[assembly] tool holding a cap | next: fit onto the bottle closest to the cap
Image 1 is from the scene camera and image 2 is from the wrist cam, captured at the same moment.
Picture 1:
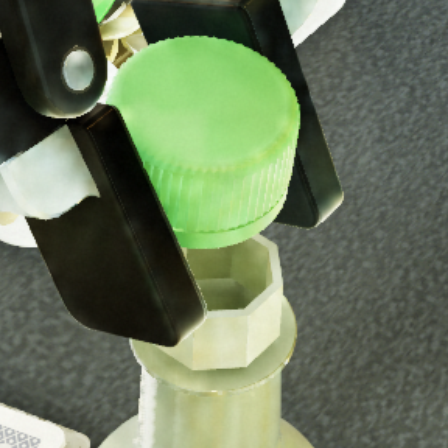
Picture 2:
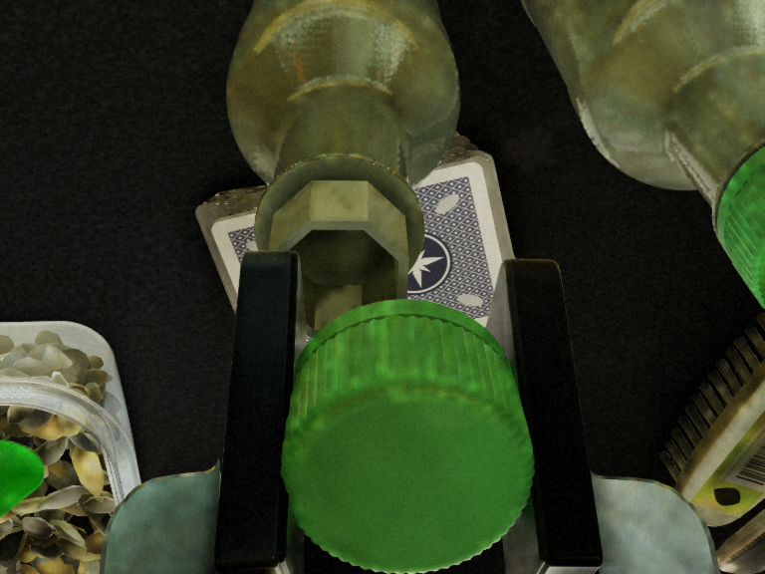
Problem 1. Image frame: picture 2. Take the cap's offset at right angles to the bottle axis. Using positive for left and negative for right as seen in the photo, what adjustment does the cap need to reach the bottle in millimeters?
+8.0 mm

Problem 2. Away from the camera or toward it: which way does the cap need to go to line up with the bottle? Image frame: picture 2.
away

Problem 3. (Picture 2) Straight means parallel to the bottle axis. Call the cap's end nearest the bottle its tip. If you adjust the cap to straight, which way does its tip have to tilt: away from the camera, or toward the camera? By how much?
Toward the camera, 5 degrees

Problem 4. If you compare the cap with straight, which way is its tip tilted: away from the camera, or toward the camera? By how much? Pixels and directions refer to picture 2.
Away from the camera, 5 degrees
